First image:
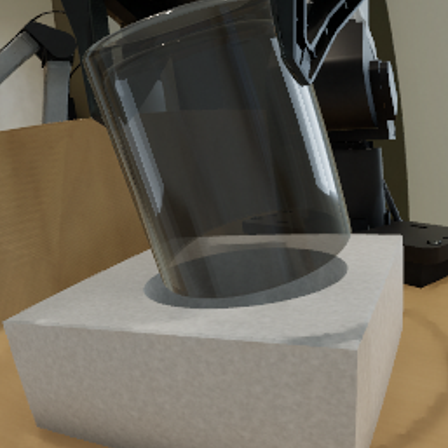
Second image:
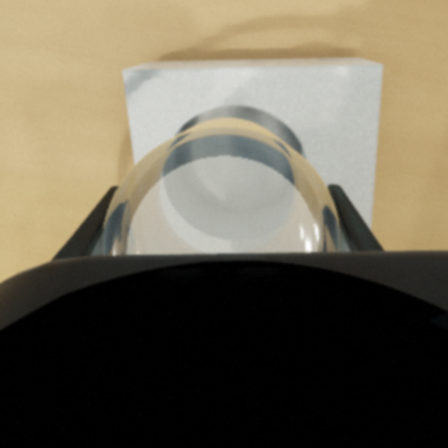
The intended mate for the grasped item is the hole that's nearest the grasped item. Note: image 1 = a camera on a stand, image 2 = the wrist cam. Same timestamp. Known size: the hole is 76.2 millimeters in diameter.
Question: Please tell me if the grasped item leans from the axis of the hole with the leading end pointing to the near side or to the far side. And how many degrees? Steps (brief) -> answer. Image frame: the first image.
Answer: If it were straight, the grasped item would be seen about 78° from end-on
It's seen about 68° from end-on
Its rear end leans 78 - 68 = 10° to the near side, so its leading end points to the far side
Answer: Far side, 10°

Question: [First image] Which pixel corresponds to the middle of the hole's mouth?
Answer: [244, 272]

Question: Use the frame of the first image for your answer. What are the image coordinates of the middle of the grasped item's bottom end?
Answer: [254, 245]

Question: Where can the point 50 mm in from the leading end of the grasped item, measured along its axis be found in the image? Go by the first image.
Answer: [212, 115]

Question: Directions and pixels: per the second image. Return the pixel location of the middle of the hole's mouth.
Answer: [236, 176]

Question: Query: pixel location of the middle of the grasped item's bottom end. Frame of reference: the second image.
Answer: [228, 189]

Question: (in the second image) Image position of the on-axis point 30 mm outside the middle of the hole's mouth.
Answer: [232, 202]

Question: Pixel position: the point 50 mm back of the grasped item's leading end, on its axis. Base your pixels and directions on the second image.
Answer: [226, 216]

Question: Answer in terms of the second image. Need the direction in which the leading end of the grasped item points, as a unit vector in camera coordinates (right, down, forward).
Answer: [-0.09, -0.06, 0.99]

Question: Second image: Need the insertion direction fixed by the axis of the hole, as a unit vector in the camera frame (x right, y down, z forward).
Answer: [-0.02, -0.29, 0.96]

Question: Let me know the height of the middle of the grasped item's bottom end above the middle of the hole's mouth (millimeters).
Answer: 9.4 mm

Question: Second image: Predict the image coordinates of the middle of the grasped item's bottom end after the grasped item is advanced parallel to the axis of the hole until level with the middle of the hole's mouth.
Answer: [229, 182]

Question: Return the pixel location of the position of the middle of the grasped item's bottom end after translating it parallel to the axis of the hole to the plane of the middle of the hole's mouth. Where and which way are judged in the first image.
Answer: [256, 270]

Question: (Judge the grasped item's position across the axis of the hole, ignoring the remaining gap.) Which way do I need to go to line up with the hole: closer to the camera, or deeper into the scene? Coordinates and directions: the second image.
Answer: Closer to the camera.
